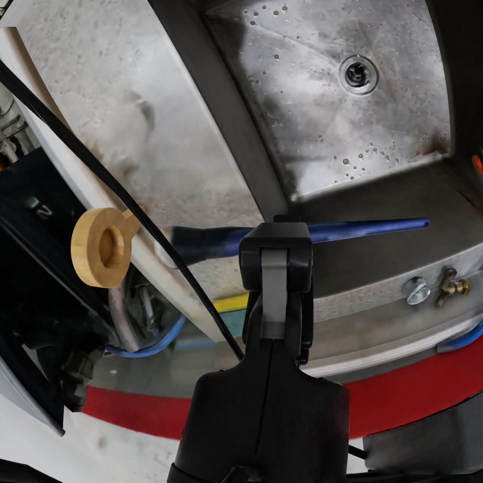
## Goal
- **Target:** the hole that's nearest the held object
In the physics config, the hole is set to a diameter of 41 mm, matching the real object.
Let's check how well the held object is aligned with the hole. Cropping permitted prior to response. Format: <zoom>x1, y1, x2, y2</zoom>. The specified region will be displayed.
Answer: <zoom>70, 150, 310, 390</zoom>
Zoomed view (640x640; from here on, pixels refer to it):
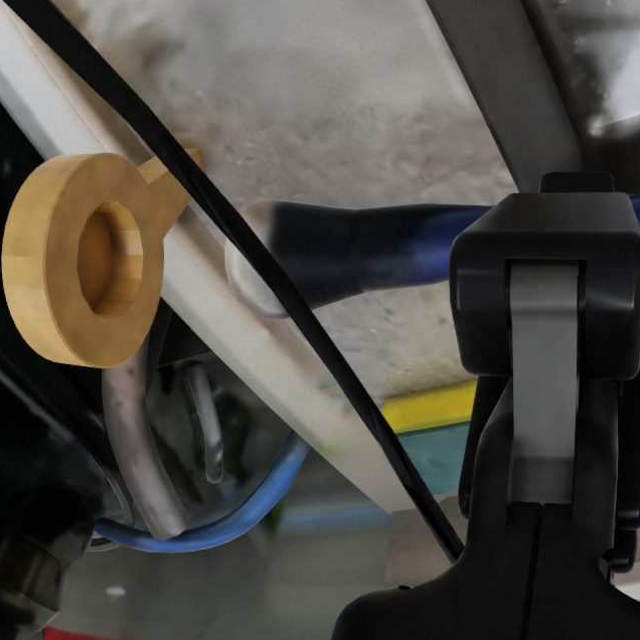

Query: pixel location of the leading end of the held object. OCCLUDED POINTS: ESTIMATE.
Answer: (245, 262)

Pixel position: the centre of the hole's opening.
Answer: (112, 260)

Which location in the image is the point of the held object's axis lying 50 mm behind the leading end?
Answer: (389, 248)

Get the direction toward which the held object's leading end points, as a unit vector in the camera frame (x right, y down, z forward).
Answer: [-0.99, 0.10, 0.14]

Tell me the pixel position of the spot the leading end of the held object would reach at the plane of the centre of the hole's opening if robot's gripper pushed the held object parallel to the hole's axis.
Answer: (130, 259)

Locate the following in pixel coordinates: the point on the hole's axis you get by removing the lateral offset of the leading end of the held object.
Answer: (230, 264)

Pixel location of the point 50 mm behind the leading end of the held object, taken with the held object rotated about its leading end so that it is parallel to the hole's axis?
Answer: (392, 265)

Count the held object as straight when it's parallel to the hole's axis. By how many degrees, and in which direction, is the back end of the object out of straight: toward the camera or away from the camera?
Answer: 3.7°, toward the camera

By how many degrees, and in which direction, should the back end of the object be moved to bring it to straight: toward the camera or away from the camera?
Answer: 3.7°, away from the camera

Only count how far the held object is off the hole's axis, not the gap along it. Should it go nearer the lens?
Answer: Yes

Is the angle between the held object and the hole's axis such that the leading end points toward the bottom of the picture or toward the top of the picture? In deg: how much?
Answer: down, 6.2°

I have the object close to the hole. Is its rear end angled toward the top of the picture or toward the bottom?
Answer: Top

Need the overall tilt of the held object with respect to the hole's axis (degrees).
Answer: 7.2°
